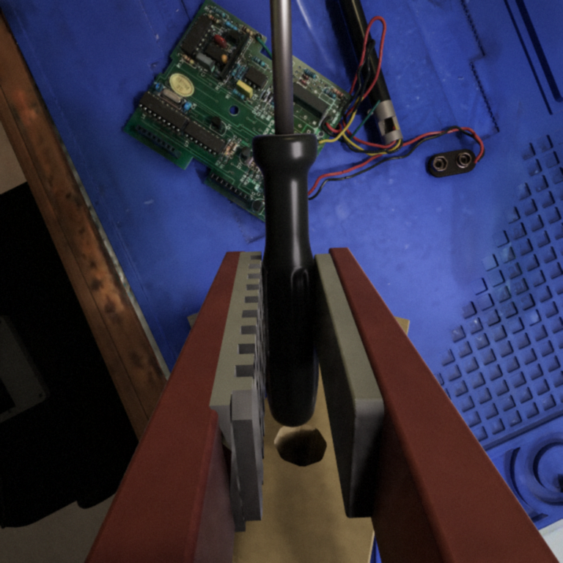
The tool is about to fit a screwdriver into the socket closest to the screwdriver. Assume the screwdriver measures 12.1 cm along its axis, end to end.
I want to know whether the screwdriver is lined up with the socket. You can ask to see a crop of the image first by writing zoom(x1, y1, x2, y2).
zoom(90, 240, 360, 510)
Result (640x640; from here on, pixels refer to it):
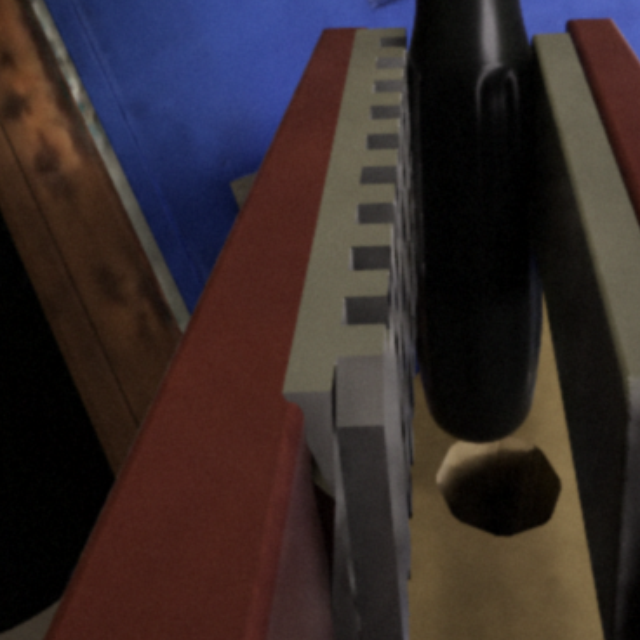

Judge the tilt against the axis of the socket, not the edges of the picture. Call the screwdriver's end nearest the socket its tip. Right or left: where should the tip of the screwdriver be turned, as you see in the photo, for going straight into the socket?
left

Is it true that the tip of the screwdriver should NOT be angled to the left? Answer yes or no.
no

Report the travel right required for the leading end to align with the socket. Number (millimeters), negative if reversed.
2.7

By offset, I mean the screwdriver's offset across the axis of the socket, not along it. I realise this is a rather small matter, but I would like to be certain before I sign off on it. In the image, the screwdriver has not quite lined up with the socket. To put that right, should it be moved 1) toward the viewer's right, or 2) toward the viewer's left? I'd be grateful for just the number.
1

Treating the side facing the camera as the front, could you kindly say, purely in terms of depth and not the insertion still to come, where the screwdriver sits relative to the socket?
In front of it

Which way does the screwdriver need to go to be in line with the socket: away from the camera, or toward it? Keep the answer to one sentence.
It needs to go away from the camera.

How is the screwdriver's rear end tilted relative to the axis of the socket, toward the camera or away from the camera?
Away

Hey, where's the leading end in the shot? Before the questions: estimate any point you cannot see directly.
(480, 416)

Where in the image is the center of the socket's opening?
(499, 481)

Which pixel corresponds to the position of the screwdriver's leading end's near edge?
(474, 453)

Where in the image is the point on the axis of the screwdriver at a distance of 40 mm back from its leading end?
(468, 12)

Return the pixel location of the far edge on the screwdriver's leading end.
(485, 382)

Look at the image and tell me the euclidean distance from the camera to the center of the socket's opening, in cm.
10.2 cm

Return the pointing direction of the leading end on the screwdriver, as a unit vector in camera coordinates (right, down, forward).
[0.03, 0.92, 0.39]

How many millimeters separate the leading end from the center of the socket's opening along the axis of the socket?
11.7 mm

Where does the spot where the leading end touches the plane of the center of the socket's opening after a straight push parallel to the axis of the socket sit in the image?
(469, 501)

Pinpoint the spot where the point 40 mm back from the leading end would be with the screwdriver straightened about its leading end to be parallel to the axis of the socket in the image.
(527, 25)

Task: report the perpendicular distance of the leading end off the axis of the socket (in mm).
4.0 mm
